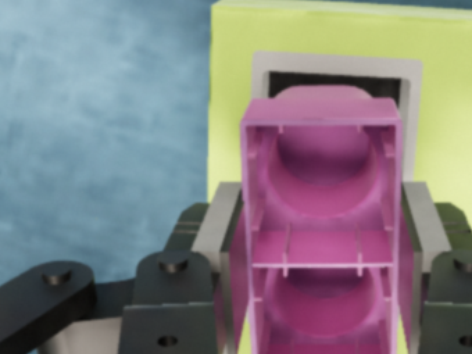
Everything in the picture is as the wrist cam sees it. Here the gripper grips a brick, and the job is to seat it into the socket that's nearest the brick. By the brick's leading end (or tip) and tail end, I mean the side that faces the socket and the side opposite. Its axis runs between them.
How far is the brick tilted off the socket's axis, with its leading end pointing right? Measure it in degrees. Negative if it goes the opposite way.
0.1

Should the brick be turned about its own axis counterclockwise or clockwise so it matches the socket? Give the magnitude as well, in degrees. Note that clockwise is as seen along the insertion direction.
Clockwise, 3.5°

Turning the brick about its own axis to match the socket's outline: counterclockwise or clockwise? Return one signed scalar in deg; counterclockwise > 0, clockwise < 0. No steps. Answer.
-3.5

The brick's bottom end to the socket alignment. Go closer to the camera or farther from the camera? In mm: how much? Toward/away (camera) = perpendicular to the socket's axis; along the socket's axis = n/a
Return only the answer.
Farther, 3.2 mm

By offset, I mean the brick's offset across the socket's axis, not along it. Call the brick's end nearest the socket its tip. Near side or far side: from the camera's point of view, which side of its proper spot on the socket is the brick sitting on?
Near side
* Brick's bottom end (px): (324, 200)
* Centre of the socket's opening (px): (329, 201)
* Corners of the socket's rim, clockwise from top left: (262, 70), (411, 78), (389, 316), (256, 309)
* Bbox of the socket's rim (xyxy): [256, 70, 411, 316]
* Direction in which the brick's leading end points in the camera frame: [-0.03, -0.17, 0.98]
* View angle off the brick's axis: 21.0°
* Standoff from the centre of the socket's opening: 7.0 mm
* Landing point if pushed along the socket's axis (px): (324, 190)
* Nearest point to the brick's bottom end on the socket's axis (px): (329, 211)
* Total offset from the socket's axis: 3.4 mm
